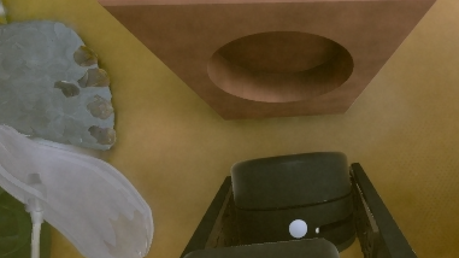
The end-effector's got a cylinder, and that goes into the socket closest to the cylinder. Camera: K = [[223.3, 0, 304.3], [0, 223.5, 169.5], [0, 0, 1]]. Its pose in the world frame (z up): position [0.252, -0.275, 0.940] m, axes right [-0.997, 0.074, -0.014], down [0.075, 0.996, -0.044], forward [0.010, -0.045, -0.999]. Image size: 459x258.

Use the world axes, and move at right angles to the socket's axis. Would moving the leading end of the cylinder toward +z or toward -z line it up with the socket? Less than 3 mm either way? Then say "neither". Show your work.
Move to the right ≈ -0.4 mm, along [-1.00, 0.00, -0.08]
Move away from the viewer ≈ -20.2 mm, along [0.08, 0.00, -1.00]
z: -0.4 × -0.08 + -20.2 × -1.0 = 20.2 mm
Final answer: +z
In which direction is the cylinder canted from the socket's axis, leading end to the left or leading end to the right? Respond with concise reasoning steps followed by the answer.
Leading end at (289, 156)
30 mm back along its center line: (296, 217)
If it were straight, that would be at (293, 218)
The difference has a component of 2.5 px to the right
At about 2.06 px/mm, that's 2.5 / 2.06 = 1.2 mm
Its back end leans asin(1.2 / 30) = 2° that way, so its leading end points to the left
Final answer: Left
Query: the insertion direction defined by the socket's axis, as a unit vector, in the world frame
[0.00, -1.00, 0.00]
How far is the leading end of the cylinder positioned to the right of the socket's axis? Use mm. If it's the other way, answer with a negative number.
+0.4
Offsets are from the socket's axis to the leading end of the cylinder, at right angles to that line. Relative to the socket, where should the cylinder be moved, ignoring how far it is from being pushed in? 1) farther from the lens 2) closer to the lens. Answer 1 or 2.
2
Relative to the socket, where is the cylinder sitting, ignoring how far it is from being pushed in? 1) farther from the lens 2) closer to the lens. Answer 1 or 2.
1
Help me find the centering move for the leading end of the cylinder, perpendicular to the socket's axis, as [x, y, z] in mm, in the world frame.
[-1.2, 0.0, 20.2]
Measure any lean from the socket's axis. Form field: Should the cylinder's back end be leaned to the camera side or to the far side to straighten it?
The back end should be leaned 4° to the camera side.
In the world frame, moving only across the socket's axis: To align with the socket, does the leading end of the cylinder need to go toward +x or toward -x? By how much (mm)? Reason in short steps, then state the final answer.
Move to the right ≈ -0.4 mm, along [-1.00, 0.00, -0.08]
Move away from the viewer ≈ -20.2 mm, along [0.08, 0.00, -1.00]
x: -0.4 × -1.0 + -20.2 × 0.08 = -1.2 mm
Final answer: -x, 1.2 mm
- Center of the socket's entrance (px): (282, 77)
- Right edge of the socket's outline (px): (351, 74)
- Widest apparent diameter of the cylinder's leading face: 113 px
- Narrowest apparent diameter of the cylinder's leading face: 4 px
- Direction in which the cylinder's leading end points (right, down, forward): [-0.11, -0.99, -0.03]
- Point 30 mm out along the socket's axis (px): (288, 151)
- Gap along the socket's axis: 30.0 mm
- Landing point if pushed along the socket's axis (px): (285, 96)
